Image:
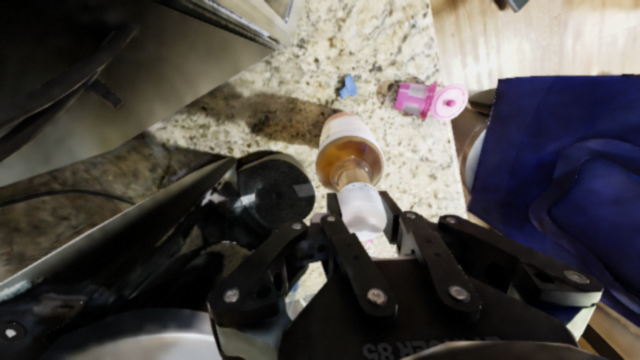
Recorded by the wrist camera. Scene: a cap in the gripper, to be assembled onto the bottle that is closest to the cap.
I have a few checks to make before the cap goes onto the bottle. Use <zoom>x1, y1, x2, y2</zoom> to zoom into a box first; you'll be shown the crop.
<zoom>320, 160, 420, 260</zoom>
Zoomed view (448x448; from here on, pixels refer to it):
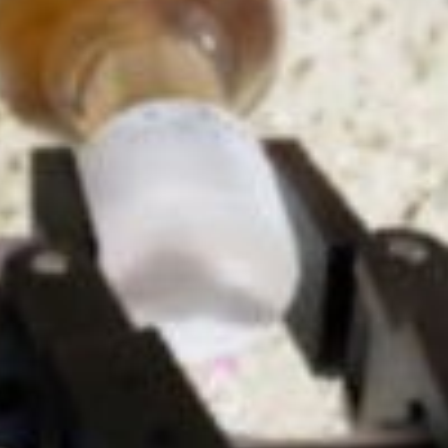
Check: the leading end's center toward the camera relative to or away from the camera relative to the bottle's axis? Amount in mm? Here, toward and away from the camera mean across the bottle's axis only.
away, 0.4 mm
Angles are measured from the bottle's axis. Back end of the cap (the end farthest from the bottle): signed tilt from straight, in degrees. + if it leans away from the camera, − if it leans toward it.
5°
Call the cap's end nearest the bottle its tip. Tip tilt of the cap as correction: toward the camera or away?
As correction, the tip should be tilted 5° away from the camera.
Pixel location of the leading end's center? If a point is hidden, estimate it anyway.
(170, 182)
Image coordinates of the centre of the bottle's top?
(164, 158)
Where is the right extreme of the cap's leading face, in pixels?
(268, 165)
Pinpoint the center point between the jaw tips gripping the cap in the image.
(157, 195)
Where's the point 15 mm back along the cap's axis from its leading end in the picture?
(181, 241)
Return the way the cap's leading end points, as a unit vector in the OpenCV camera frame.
[0.03, -0.49, 0.87]
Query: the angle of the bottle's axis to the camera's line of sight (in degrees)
29 degrees
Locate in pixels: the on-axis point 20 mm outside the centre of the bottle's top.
(177, 223)
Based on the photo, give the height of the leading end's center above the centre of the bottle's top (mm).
7.4 mm
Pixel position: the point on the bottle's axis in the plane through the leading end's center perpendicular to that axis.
(168, 180)
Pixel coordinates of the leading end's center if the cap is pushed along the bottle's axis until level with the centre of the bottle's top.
(165, 159)
